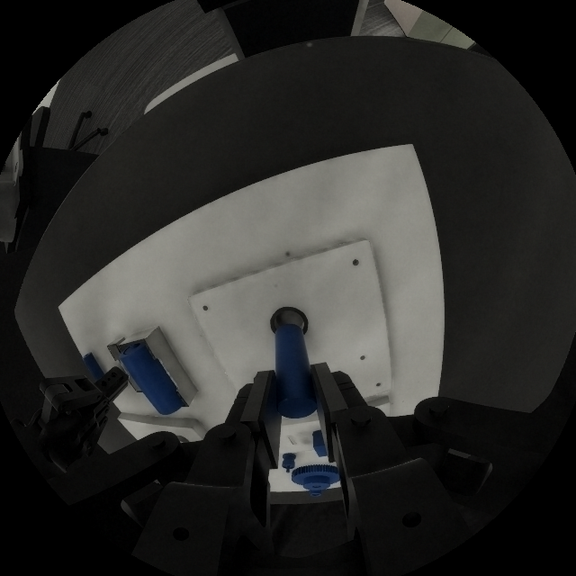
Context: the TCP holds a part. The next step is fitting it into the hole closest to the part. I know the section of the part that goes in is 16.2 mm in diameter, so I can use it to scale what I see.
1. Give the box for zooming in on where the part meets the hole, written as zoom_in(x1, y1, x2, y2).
zoom_in(190, 280, 340, 430)
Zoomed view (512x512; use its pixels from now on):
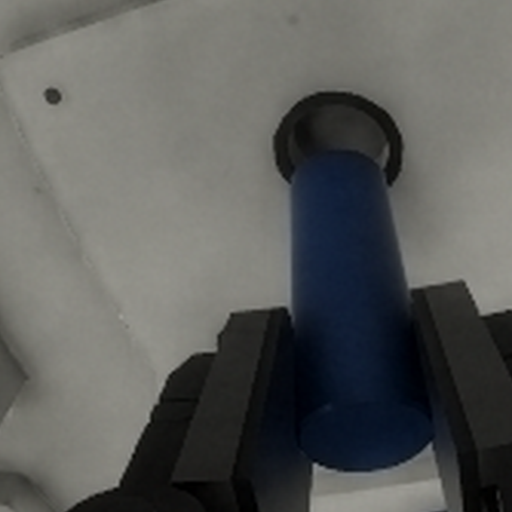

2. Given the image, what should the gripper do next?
Swing the part's rear end 9° left and 5° toward the camera, pivoting on its leading end. Move the part 1.0 mm left and 4.5 mm toward the camera. Then slide it straight in.

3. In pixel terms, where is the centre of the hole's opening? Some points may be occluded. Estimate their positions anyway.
(337, 151)

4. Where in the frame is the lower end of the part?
(337, 187)

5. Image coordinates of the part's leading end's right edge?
(385, 190)

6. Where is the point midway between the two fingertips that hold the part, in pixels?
(360, 391)

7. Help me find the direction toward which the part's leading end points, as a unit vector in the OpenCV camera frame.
[-0.06, -0.41, 0.91]

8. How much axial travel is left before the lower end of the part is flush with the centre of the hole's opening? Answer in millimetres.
4.3 mm

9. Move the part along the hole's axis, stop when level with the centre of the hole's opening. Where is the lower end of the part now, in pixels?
(339, 175)

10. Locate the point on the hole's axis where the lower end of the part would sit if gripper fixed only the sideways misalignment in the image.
(335, 163)

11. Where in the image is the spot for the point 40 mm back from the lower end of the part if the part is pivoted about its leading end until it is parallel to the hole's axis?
(313, 354)
